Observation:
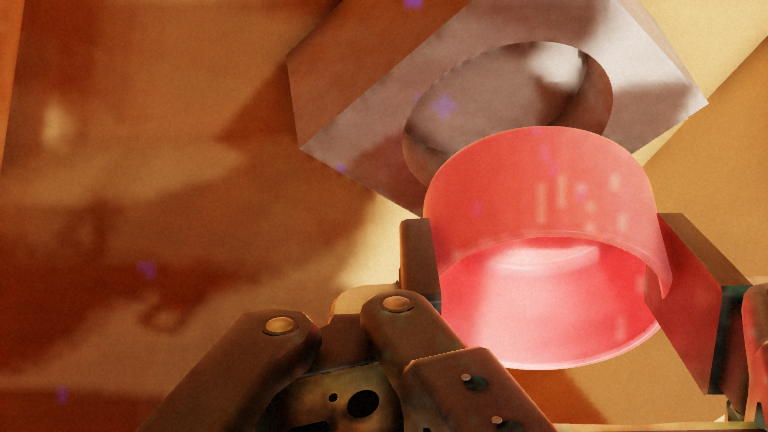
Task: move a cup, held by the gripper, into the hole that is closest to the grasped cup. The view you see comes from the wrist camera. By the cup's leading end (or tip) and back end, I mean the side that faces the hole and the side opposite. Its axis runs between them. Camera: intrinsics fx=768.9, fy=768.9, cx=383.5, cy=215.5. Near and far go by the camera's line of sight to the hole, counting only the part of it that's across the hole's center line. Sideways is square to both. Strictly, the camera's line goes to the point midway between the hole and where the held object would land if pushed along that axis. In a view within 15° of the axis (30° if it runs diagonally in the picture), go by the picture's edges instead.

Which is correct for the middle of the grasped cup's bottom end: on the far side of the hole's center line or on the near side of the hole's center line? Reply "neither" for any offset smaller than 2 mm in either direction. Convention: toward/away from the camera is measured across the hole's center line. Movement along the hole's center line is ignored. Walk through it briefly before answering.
Leading end at (534, 199), hole at (507, 128)
Gap along the axis ≈ 24.1 mm
Pushed straight in, it lands at (507, 129)
Its miss has a component of 0.3 px to the far side
Scale that way ≈ 2.6 px/mm
Offset = 0.3 / 2.6 = 0.1 mm
Final answer: neither
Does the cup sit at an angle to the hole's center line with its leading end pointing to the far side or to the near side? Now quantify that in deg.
far side, 6°
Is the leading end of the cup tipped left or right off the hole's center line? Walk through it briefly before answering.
Leading end at (534, 199)
30 mm back along its center line: (543, 305)
If it were straight, that would be at (575, 304)
The difference has a component of 29.7 px left
At about 4.75 px/mm, that's 29.7 / 4.75 = 6.3 mm
Its back end leans asin(6.3 / 30) = 12° that way, so its leading end points right
Final answer: right
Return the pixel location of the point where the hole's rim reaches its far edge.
(531, 189)
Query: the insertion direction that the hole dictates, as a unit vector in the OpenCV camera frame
[-0.17, -0.76, 0.62]
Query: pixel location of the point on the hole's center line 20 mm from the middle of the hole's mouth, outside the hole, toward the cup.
(529, 186)
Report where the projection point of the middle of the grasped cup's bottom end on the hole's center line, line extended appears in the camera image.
(534, 199)
